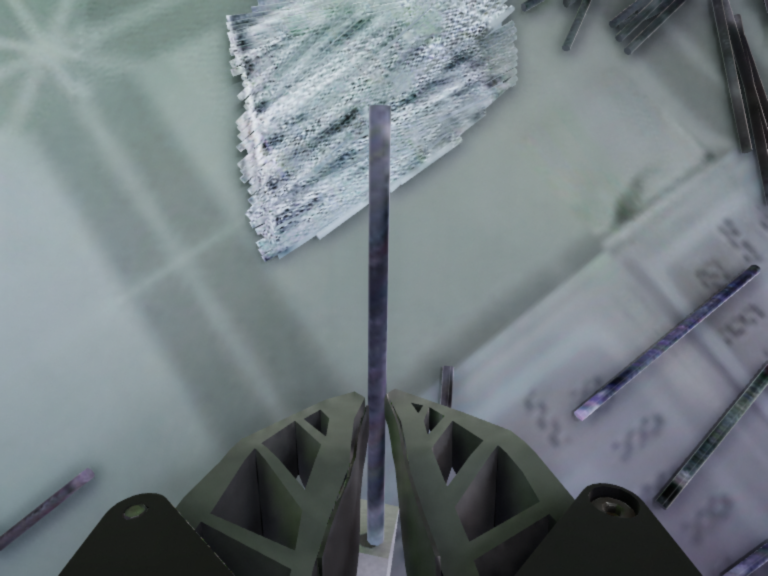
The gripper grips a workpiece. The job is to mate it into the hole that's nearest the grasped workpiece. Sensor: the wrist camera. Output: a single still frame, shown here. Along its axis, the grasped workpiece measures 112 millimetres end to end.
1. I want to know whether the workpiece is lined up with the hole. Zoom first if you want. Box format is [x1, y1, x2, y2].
[270, 406, 440, 576]
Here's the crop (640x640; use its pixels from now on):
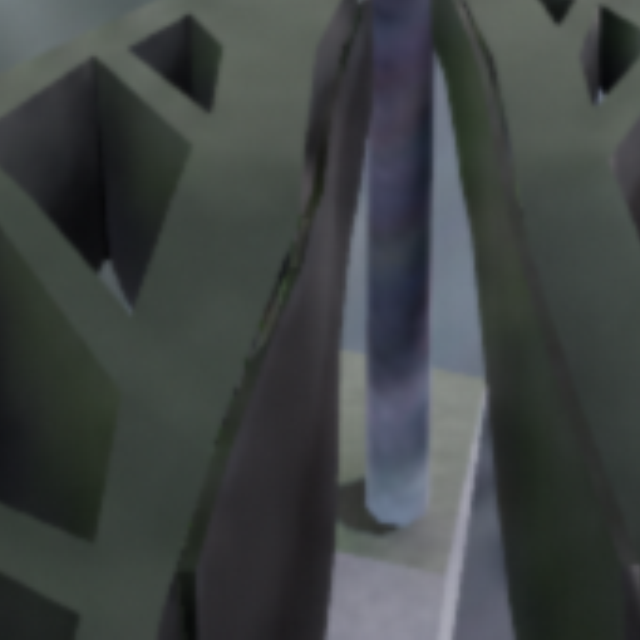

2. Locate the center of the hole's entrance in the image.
(371, 506)

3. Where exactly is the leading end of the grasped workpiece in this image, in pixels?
(397, 500)

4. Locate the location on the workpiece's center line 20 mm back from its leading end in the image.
(400, 268)

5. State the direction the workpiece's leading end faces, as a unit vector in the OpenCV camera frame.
[-0.01, 0.96, 0.28]

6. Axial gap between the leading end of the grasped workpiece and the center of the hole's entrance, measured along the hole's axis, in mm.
2.6 mm

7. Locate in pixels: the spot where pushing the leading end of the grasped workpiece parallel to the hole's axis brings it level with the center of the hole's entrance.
(393, 533)

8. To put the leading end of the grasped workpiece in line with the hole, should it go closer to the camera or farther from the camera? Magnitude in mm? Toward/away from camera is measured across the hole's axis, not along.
2.7 mm farther

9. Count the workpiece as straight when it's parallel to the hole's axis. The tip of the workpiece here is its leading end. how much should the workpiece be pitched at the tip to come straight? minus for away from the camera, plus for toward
+9°

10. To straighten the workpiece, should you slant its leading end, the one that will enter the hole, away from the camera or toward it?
toward

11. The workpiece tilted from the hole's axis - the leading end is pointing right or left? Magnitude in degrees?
6° right

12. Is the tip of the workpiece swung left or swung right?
It's swung right.
